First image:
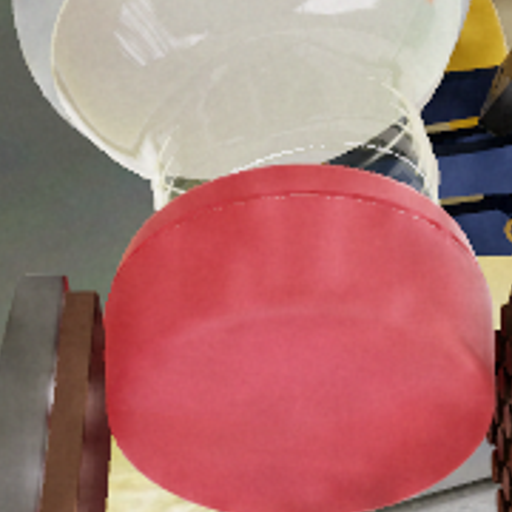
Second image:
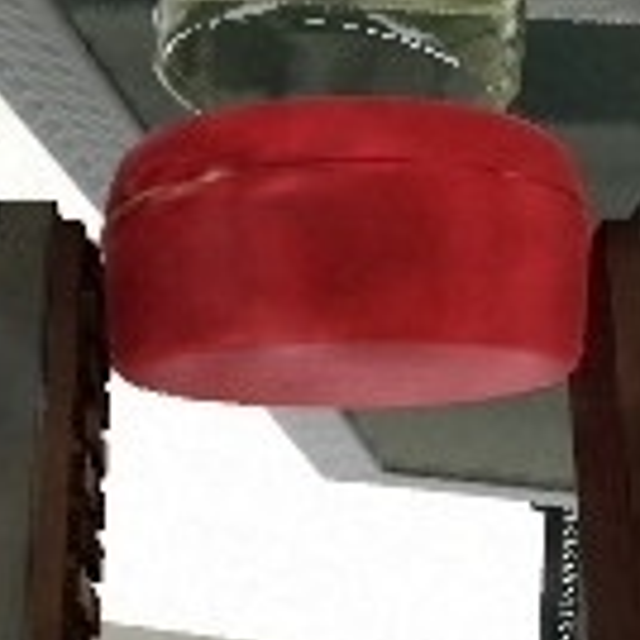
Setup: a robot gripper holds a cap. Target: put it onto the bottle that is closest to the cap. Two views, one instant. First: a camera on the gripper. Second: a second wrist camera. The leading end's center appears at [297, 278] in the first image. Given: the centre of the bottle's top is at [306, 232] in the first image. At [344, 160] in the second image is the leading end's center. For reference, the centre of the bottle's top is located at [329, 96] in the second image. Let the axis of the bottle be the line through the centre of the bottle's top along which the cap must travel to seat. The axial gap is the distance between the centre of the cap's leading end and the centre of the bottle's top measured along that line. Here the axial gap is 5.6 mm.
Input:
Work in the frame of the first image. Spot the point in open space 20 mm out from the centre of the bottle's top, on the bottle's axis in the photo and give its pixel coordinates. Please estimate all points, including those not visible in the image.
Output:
[347, 396]
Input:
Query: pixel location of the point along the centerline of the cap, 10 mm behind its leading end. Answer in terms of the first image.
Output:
[300, 358]
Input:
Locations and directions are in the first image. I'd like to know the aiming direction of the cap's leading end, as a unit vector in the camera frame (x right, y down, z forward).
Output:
[-0.04, -0.66, 0.75]
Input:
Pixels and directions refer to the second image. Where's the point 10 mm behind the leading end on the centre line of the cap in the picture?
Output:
[346, 280]
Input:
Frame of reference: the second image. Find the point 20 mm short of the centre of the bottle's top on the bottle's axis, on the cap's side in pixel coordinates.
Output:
[290, 326]
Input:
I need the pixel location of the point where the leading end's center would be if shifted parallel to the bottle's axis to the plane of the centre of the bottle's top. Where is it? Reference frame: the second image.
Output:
[354, 98]
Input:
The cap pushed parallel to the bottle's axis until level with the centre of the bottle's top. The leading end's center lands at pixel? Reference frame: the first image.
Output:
[287, 236]
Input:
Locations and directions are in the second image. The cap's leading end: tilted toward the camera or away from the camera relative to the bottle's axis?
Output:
Toward
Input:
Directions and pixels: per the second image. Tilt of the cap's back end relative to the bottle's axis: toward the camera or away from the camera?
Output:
Away
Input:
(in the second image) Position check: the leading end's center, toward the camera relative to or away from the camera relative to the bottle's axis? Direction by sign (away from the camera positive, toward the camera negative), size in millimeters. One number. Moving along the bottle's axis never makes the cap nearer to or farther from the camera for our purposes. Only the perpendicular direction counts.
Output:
-0.3
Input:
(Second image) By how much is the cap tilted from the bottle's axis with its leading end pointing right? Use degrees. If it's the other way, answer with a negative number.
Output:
-10
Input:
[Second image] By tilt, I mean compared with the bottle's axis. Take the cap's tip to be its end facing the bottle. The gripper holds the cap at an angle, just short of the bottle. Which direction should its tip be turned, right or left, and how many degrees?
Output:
Right, 10 degrees
